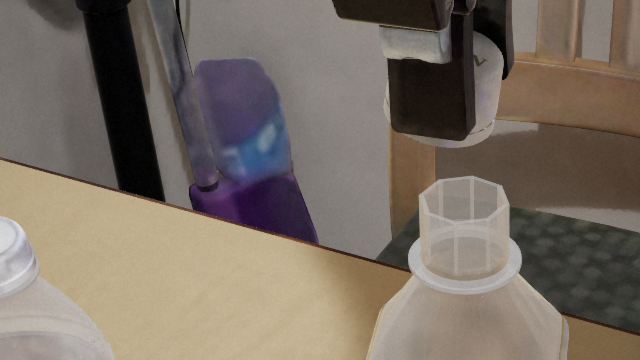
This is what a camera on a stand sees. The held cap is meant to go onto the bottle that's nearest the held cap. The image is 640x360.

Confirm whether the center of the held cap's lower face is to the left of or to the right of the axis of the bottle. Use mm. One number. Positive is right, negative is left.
-6.6

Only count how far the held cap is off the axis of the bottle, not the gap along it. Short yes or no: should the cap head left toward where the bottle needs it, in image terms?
No

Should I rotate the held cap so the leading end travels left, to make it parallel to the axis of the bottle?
No

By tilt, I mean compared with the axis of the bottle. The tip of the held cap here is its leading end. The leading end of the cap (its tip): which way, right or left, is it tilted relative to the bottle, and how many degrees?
Left, 11°

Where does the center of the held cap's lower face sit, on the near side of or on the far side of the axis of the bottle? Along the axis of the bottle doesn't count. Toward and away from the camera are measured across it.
Far side

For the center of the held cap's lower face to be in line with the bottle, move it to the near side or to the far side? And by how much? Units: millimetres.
Near side, 2.3 mm

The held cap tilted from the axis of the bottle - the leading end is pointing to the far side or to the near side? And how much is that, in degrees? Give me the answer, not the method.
Far side, 3 degrees
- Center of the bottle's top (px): (463,199)
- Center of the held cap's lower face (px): (438,115)
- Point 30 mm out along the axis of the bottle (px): (462,107)
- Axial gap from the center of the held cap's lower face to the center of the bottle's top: 26.4 mm
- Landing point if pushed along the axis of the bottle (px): (440,195)
